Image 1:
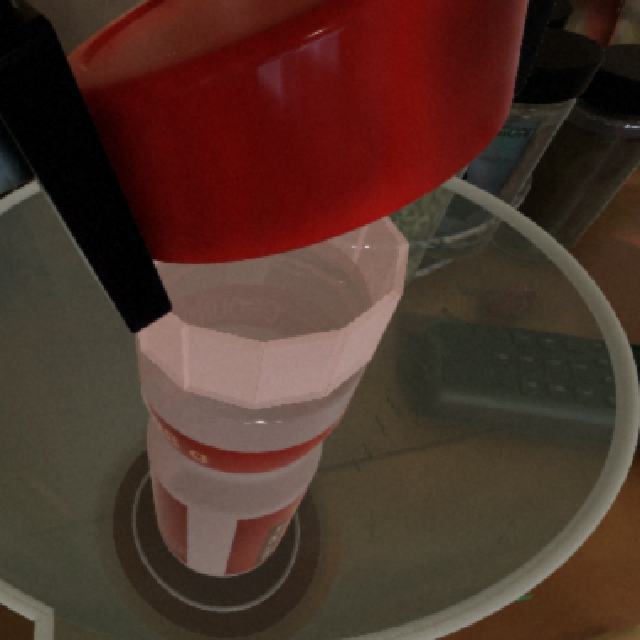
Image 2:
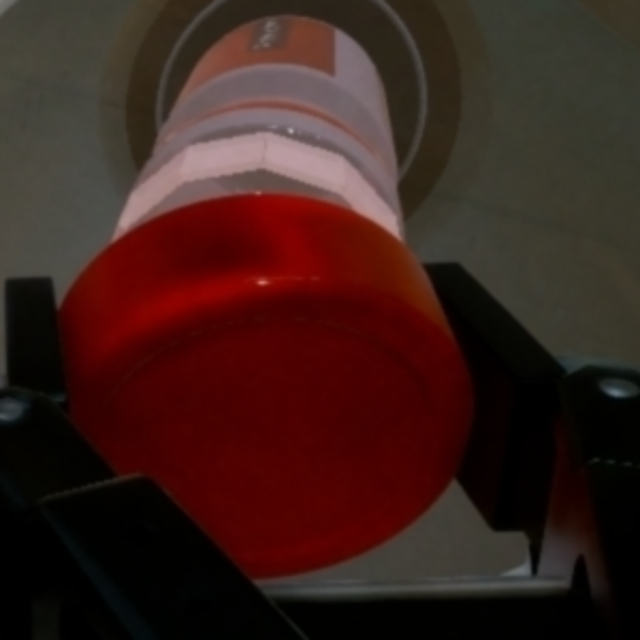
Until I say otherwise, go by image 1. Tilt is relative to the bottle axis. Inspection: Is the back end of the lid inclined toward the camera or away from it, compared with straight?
The back end is inclined 3° away from the camera.

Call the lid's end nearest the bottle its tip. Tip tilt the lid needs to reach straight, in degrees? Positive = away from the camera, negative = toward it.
+3°

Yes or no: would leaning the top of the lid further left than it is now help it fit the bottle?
no

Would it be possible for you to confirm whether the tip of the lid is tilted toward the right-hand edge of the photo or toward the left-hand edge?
It is tilted toward the right-hand edge.
